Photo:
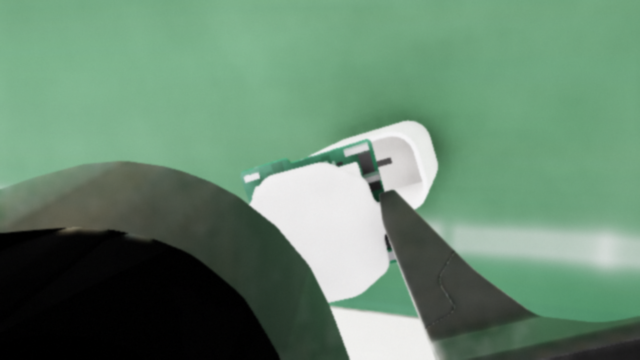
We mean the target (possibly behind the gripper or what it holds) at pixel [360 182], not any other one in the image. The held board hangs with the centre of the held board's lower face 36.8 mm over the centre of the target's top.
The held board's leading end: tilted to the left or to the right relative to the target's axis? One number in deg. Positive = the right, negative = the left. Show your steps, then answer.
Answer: Leading end at (323, 220)
10 mm back along its center line: (321, 235)
If it were straight, that would be at (312, 230)
The difference has a component of 8.4 px to the right
At about 3.8 px/mm, that's 8.4 / 3.8 = 2.2 mm
Its back end leans asin(2.2 / 10) = 13° that way, so its leading end points to the left
Answer: -13
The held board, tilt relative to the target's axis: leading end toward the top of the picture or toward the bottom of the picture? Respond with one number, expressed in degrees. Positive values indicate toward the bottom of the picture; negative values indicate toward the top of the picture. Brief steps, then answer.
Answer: Leading end at (323, 220)
10 mm back along its center line: (321, 235)
If it were straight, that would be at (312, 230)
The difference has a component of 4.3 px toward the bottom of the picture
At about 3.8 px/mm, that's 4.3 / 3.8 = 1.1 mm
Its back end leans asin(1.1 / 10) = 6° that way, so its leading end points toward the top of the picture
Answer: -6
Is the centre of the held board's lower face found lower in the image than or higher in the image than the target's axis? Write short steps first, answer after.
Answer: Leading end at (323, 220), target at (360, 182)
Gap along the axis ≈ 36.8 mm
Pushed straight on, it lands at (354, 190)
Its miss has a component of 9.1 px toward the bottom of the picture
Scale that way ≈ 2.9 px/mm
Offset = 9.1 / 2.9 = 3.1 mm
Answer: lower
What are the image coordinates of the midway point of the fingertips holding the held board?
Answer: (316, 228)
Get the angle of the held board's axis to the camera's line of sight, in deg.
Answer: 23°
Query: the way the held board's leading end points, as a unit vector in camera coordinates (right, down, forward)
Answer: [0.07, -0.31, 0.95]
